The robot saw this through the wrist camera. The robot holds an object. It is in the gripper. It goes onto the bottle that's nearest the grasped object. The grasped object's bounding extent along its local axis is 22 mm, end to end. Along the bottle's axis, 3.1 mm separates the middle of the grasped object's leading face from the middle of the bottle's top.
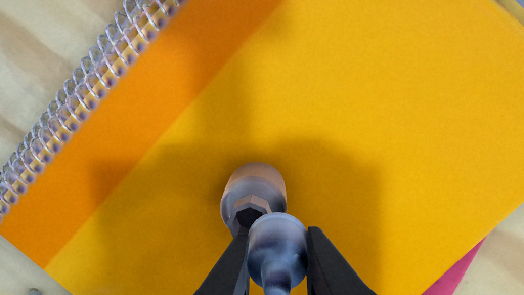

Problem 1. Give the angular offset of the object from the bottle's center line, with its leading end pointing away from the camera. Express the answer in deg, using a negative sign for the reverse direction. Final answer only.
-12
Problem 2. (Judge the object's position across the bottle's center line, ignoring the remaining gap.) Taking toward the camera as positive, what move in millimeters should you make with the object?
2.0 mm
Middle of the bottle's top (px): (249, 223)
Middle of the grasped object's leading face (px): (278, 238)
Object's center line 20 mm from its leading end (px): (277, 287)
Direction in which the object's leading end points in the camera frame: [0.05, -0.35, 0.93]
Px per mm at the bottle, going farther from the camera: 3.4
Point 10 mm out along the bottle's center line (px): (246, 237)
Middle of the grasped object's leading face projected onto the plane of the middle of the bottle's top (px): (278, 234)
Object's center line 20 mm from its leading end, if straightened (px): (277, 271)
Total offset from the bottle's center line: 8.7 mm
